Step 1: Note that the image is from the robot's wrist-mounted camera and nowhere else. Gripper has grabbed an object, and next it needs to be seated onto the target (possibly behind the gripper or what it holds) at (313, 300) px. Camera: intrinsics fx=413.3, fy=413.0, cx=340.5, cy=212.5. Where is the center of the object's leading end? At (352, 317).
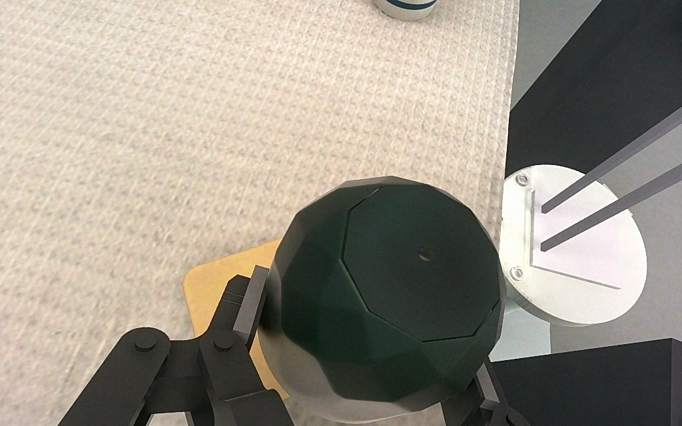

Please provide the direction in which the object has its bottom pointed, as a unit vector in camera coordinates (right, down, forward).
[-0.26, 0.47, 0.84]
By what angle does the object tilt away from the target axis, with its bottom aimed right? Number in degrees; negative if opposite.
-7.5
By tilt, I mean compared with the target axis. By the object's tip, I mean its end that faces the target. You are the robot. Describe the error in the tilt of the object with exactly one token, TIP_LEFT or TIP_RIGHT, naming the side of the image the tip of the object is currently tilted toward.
TIP_LEFT
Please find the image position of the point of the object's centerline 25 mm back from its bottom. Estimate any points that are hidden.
(373, 299)
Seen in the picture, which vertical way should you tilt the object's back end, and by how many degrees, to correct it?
Down, 5.7°
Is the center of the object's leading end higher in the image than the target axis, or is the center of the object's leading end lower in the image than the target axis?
Lower
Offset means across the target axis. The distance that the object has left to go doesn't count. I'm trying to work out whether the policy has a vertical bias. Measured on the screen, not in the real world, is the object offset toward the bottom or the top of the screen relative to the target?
Bottom
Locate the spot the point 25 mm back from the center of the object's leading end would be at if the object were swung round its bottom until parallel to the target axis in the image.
(364, 305)
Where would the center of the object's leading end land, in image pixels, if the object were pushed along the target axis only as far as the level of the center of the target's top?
(340, 329)
